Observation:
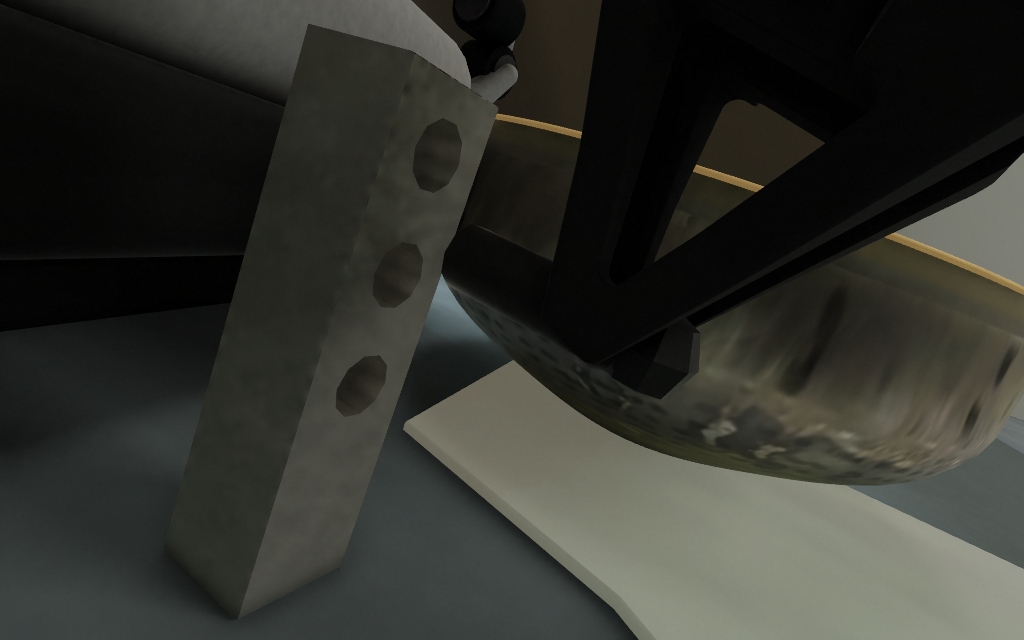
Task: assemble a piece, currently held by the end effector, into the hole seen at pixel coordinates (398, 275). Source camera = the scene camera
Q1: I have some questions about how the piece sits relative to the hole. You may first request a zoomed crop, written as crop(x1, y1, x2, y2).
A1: crop(340, 0, 810, 470)
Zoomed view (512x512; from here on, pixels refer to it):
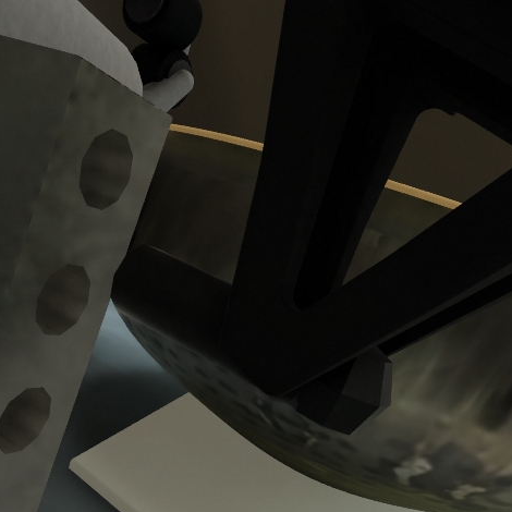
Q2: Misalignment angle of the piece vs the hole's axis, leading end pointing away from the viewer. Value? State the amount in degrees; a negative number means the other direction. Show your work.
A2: Leading end at (135,278)
50 mm back along its center line: (344,384)
If it were straight, that would be at (350,374)
The difference has a component of 1.0 px toward the viewer
At about 1.16 px/mm, that's 1.0 / 1.16 = 0.9 mm
Its rear end leans asin(0.9 / 50) = 1° that way, so its leading end points away from the viewer
Final answer: 1
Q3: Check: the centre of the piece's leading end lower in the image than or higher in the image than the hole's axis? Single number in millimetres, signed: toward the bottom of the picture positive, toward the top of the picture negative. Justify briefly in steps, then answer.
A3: Leading end at (135,278), hole at (64,300)
Gap along the axis ≈ 15.6 mm
Pushed straight in, it lands at (81,254)
Its miss has a component of 49.0 px toward the top of the picture
Scale that way ≈ 4.42 px/mm
Offset = 49.0 / 4.42 = 11.1 mm
Final answer: -11.1
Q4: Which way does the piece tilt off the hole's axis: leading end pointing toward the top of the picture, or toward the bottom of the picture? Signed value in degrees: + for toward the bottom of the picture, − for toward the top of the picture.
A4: -3
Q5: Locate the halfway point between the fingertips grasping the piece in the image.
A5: (267,372)
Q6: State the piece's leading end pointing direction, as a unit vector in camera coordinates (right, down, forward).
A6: [-0.79, -0.43, 0.44]
